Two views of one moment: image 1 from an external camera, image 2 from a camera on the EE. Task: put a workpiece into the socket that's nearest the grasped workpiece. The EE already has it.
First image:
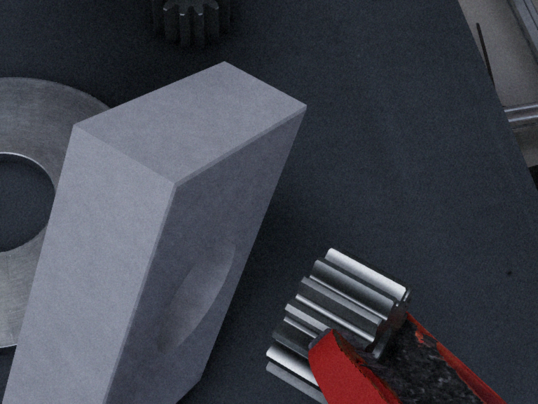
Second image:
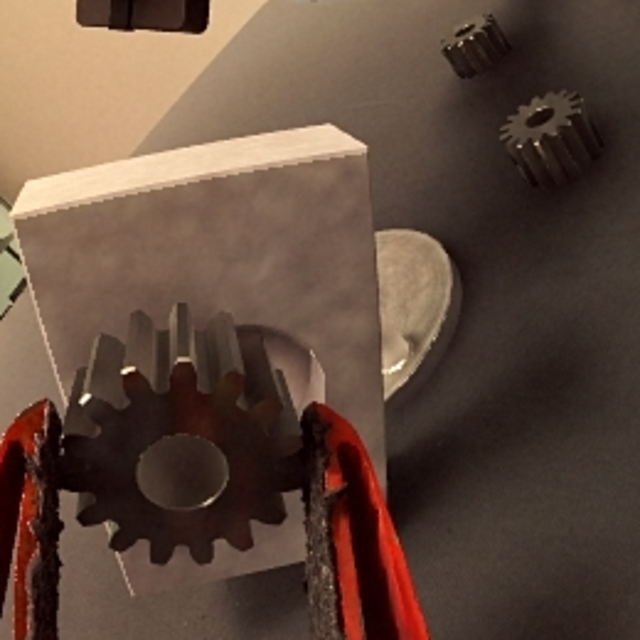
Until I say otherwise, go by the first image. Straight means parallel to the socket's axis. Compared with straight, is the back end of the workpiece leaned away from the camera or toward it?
Toward the camera
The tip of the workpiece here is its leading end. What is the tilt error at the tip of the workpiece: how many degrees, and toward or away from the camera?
5° away from the camera
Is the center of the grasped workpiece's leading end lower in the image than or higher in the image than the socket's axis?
Higher
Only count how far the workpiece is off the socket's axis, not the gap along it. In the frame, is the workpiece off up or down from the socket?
up
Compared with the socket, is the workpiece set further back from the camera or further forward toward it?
Further forward
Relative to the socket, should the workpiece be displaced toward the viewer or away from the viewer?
Away from the viewer
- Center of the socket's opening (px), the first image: (197, 295)
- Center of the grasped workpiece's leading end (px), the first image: (304, 309)
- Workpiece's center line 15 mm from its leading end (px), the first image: (348, 334)
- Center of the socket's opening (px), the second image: (243, 401)
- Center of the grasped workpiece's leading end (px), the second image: (179, 402)
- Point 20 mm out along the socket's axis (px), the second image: (256, 444)
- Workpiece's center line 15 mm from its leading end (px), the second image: (180, 442)
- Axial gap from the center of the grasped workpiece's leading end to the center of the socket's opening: 38 mm
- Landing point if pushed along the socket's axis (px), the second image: (166, 321)
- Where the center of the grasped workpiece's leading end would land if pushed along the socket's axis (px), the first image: (198, 245)
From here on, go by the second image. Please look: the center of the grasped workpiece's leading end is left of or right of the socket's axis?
Left
